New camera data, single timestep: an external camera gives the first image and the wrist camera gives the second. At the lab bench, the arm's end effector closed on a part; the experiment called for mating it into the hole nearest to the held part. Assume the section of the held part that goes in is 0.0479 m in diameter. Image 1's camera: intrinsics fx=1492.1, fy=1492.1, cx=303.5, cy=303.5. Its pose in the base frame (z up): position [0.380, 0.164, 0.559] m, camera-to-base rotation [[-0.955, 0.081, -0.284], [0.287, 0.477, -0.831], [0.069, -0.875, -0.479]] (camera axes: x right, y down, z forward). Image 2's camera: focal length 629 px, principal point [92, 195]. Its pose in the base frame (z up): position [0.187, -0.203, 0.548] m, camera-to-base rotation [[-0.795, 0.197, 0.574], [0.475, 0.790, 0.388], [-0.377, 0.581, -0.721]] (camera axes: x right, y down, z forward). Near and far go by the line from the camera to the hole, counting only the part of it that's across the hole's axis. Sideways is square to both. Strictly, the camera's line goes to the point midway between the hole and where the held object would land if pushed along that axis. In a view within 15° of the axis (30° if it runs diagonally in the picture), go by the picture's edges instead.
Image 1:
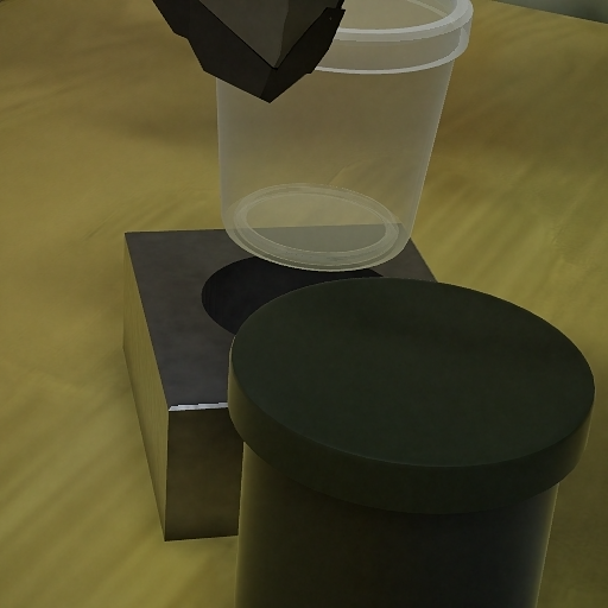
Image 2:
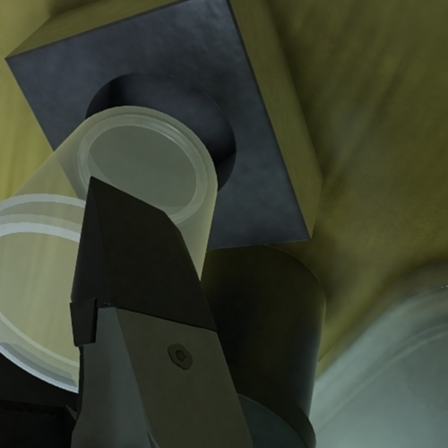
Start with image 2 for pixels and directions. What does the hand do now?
Move the part 2 mm away from the viewer. Then slide it straight in.
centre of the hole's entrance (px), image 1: [304, 299]
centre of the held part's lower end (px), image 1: [315, 229]
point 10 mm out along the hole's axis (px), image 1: [306, 262]
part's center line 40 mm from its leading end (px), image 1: [332, 67]
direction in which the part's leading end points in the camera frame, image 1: [-0.09, 0.87, 0.49]
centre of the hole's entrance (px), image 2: [157, 143]
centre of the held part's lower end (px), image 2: [142, 170]
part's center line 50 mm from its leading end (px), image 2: [77, 293]
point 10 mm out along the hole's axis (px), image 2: [147, 161]
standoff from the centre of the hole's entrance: 18 mm
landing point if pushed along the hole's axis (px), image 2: [160, 138]
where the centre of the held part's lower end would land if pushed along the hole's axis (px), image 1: [310, 296]
